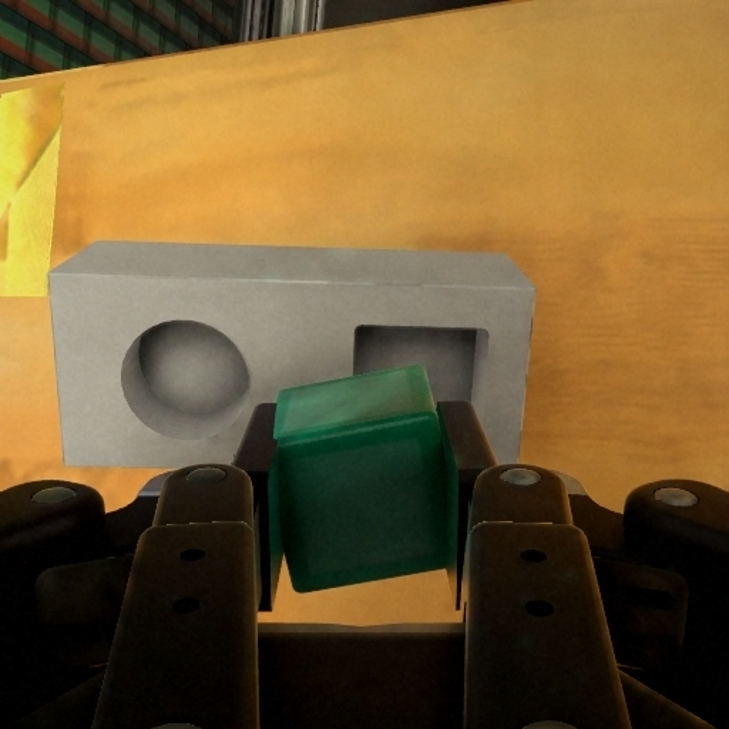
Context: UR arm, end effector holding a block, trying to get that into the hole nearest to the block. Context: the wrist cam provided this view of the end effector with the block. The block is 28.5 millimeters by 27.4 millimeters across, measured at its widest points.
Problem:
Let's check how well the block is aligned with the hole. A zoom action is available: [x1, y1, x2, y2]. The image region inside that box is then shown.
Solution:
[110, 270, 540, 700]
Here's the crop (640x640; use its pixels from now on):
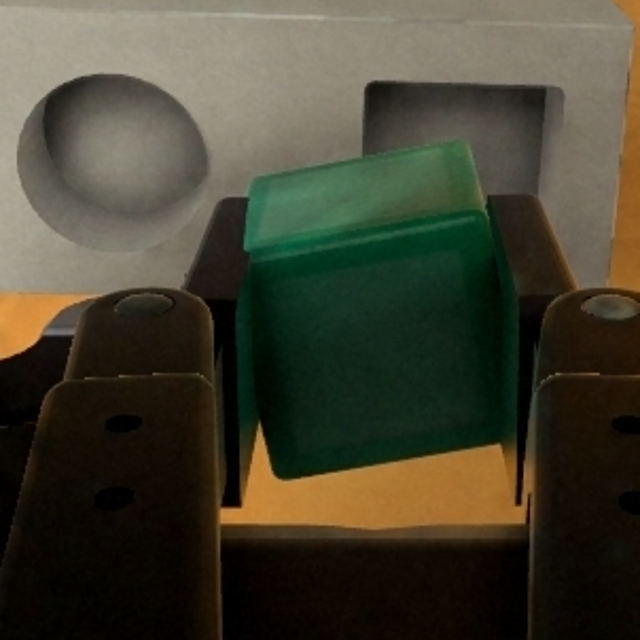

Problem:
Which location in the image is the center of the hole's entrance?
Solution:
(459, 174)

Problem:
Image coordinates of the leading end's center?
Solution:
(377, 255)

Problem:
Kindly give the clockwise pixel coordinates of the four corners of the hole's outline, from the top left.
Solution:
(364, 80), (565, 86), (550, 263), (358, 258)

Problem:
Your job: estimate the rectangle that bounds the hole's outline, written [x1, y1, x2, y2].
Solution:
[358, 80, 565, 263]

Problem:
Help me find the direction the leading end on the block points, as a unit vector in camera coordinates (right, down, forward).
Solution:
[0.00, -0.27, 0.96]

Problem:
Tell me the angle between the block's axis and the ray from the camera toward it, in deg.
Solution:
21°

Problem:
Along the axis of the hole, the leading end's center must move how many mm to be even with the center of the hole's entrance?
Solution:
30 mm

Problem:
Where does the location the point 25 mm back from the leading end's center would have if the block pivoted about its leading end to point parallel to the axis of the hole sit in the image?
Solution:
(381, 347)

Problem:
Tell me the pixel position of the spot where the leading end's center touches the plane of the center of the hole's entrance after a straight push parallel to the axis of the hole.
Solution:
(373, 174)

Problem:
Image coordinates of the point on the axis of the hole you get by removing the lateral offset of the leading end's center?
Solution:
(478, 255)

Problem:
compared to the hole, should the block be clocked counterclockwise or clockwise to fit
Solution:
clockwise

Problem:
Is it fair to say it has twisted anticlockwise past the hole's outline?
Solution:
Yes

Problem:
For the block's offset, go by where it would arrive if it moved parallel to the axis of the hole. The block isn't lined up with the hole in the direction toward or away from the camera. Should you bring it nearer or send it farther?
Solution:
Farther

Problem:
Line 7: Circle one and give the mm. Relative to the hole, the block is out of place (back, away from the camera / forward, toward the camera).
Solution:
Forward, toward the camera, 2 mm

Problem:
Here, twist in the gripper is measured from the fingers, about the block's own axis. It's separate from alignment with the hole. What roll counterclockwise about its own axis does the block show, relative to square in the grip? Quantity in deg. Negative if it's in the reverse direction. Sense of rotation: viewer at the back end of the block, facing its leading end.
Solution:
11

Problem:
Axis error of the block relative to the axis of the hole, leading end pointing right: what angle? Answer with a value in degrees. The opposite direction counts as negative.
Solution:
1

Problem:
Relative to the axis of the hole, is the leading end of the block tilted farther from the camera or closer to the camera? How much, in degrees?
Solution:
farther, 3°

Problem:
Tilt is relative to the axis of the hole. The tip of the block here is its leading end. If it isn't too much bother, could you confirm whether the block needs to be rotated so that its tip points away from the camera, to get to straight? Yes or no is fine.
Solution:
No

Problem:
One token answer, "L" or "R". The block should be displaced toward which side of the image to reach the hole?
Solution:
R

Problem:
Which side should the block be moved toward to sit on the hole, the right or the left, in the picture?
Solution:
right
